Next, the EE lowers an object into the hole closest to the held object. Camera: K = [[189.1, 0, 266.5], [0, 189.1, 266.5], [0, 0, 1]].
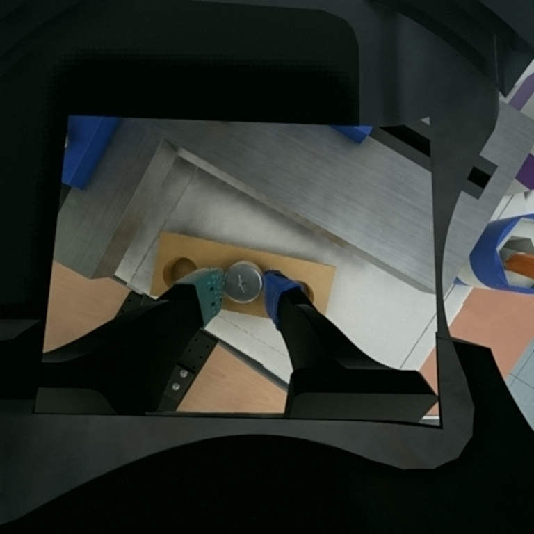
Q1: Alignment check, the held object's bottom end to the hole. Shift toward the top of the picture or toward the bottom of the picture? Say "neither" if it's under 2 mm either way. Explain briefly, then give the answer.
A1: Leading end at (245, 278), hole at (238, 286)
Gap along the axis ≈ 6.7 mm
Pushed straight in, it lands at (246, 277)
Its miss has a component of 8.6 px toward the top of the picture
Scale that way ≈ 1.39 px/mm
Offset = 8.6 / 1.39 = 6.2 mm
Final answer: down
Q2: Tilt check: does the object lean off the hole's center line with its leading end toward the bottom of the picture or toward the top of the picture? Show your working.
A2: Leading end at (245, 278)
20 mm back along its center line: (241, 286)
If it were straight, that would be at (241, 282)
The difference has a component of 3.9 px toward the bottom of the picture
At about 1.73 px/mm, that's 3.9 / 1.73 = 2.3 mm
Its rear end leans asin(2.3 / 20) = 7° that way, so its leading end points toward the top of the picture
Final answer: up
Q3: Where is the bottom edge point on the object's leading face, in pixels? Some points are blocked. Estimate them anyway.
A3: (245, 296)
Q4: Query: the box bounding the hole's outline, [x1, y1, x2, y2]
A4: [220, 268, 256, 304]
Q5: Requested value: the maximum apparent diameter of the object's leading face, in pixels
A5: 36 px
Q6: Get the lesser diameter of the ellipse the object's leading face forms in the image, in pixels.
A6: 35 px
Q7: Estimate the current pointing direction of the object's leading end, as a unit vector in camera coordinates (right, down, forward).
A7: [-0.01, -0.15, 0.99]
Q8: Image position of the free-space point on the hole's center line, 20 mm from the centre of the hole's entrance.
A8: (234, 290)
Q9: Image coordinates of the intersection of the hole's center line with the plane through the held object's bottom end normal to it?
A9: (237, 287)
